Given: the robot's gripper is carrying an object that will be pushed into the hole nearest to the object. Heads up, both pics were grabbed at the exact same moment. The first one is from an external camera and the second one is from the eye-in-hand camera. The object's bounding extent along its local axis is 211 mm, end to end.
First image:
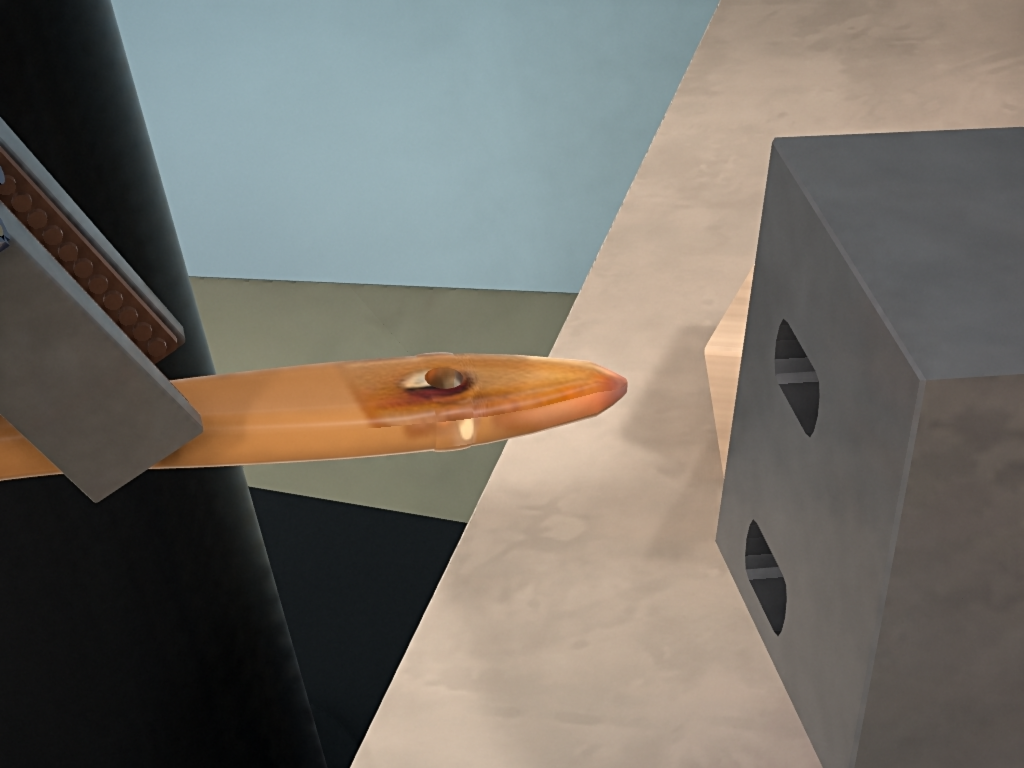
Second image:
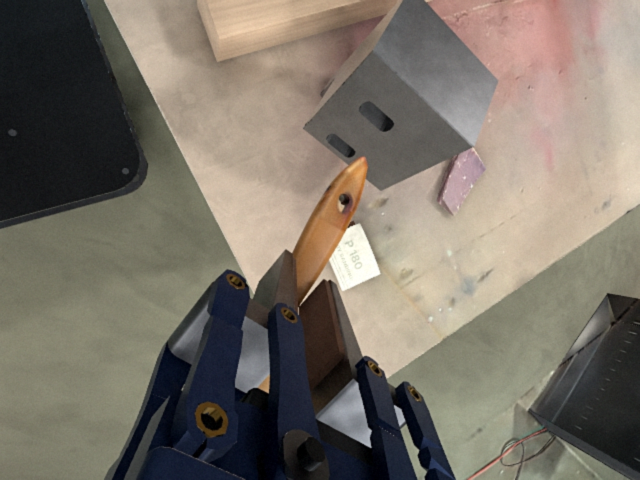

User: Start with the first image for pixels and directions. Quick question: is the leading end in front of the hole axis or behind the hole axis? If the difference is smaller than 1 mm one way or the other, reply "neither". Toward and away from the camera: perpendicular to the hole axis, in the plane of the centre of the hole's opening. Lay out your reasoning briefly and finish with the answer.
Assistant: The first image: leading end at (626, 385), hole at (796, 377)
The second image: leading end at (363, 157), hole at (376, 117)
Let g be the gap along the axis, d the offset away from the first image's camera, and s the offset downward in the first image
s ≈ -0.5 mm
In the first image it looks 29.0 mm out along the axis: 0.95 g + 0.32 d = 29.0
In the second image it looks 4.7 mm across the axis (right is positive): -0.96 d + 0.3 s = 4.7
Solving: g = 32.2 mm, d = -5.1 mm
Answer: in front

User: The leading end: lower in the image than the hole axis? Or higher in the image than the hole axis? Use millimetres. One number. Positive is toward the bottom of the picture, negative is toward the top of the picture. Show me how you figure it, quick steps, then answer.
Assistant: Leading end at (626, 385), hole at (796, 377)
Gap along the axis ≈ 32.4 mm
Pushed straight in, it lands at (805, 374)
Its miss has a component of 2.7 px toward the top of the picture
Scale that way ≈ 5.73 px/mm
Offset = 2.7 / 5.73 = 0.5 mm
Answer: -0.5

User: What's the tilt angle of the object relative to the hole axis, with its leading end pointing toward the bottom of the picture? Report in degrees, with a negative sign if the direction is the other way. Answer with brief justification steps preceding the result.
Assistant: Leading end at (626, 385)
50 mm back along its center line: (337, 410)
If it were straight, that would be at (338, 403)
The difference has a component of 6.1 px toward the bottom of the picture
At about 5.98 px/mm, that's 6.1 / 5.98 = 1.0 mm
Its tail end leans asin(1.0 / 50) = 1° that way, so its leading end points toward the top of the picture
Answer: -1

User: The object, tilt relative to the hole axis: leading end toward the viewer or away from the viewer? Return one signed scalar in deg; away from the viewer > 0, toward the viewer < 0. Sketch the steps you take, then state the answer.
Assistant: If it were straight, the object would be seen about 75° from end-on
It's seen about 76° from end-on
Its tail end leans 76 - 75 = 1° away from the viewer, so its leading end points toward the viewer
Answer: -1
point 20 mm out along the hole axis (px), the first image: (687, 384)
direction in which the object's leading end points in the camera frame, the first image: [0.97, -0.08, 0.21]
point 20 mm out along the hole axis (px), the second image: (363, 140)
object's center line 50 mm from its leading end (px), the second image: (325, 228)
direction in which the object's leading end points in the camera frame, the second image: [0.45, -0.83, 0.35]
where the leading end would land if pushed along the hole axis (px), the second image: (384, 118)

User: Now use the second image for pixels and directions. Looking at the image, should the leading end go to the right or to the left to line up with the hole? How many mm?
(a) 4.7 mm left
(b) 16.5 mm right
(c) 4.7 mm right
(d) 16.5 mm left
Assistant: a

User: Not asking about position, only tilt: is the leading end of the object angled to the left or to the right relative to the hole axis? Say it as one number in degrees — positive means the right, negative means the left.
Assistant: 1
